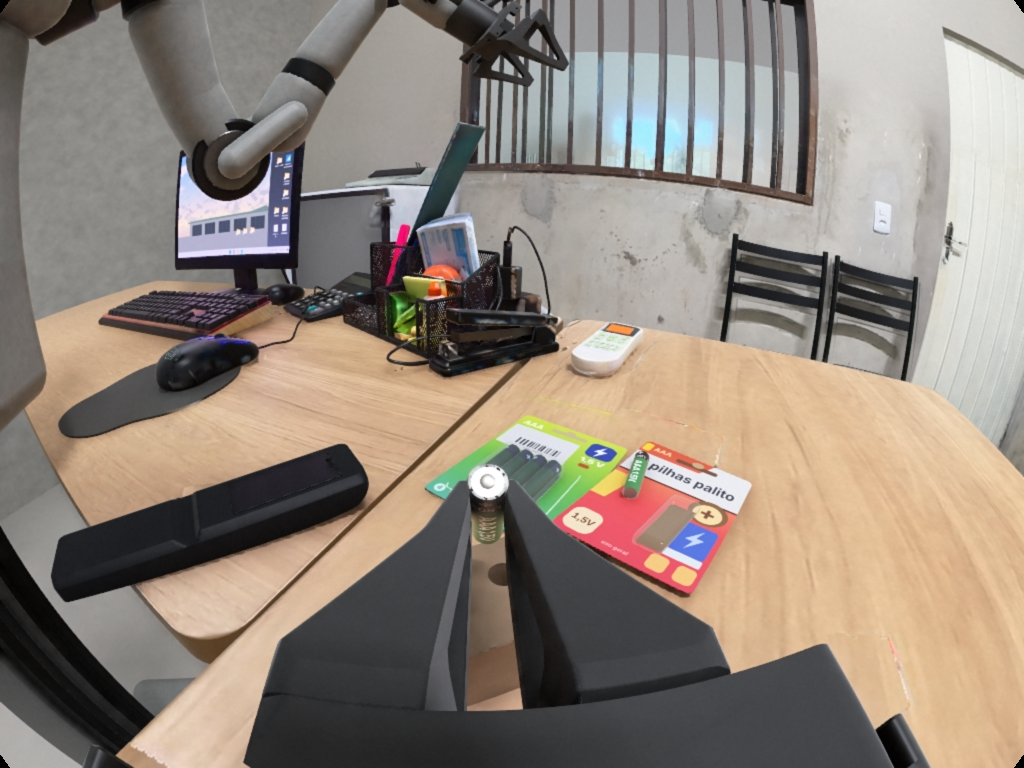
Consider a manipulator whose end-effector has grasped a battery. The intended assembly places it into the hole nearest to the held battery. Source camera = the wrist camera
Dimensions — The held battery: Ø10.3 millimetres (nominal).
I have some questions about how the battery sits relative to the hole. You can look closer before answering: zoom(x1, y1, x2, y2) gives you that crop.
zoom(400, 400, 630, 630)
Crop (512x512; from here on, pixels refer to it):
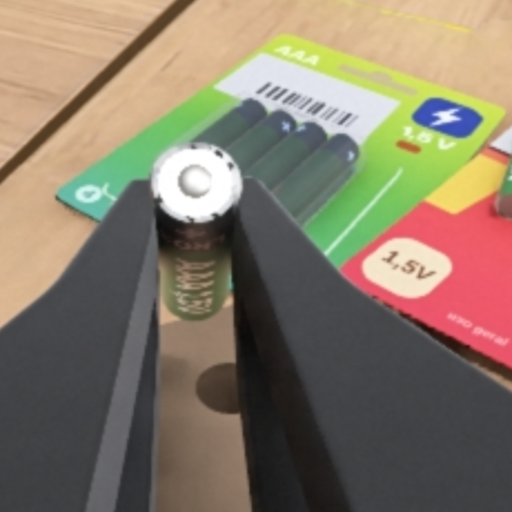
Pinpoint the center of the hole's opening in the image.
(230,387)
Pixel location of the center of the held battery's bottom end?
(194,289)
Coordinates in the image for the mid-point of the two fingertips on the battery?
(194,217)
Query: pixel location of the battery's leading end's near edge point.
(192,322)
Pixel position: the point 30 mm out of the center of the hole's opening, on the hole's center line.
(235,257)
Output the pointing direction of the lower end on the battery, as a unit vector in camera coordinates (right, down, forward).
[-0.05, 0.57, 0.82]
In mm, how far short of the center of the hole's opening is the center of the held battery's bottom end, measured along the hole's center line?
25.3 mm
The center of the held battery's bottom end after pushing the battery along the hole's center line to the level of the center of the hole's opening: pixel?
(193,397)
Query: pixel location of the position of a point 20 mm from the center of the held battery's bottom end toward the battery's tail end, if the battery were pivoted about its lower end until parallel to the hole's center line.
(194,184)
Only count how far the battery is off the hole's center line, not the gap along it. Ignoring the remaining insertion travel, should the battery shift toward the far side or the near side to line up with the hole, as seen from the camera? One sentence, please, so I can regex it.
It should shift toward the far side.
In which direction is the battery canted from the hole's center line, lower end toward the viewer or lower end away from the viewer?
Away
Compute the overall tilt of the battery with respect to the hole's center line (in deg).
31
